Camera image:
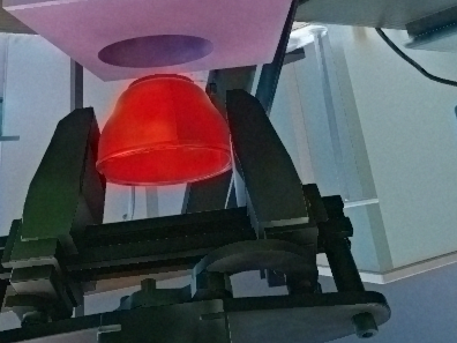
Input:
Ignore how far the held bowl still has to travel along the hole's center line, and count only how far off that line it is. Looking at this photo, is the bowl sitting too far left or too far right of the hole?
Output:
It's sitting too far right.
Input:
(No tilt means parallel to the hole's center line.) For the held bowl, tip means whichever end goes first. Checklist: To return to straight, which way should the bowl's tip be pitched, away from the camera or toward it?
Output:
The tip should be pitched 13° toward the camera.
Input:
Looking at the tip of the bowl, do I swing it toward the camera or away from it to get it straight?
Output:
Toward
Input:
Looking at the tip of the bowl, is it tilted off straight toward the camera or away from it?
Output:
Away
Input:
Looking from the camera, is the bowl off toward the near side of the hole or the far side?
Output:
Near side
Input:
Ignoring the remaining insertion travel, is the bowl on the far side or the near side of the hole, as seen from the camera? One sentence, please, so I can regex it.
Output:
It is on the near side.
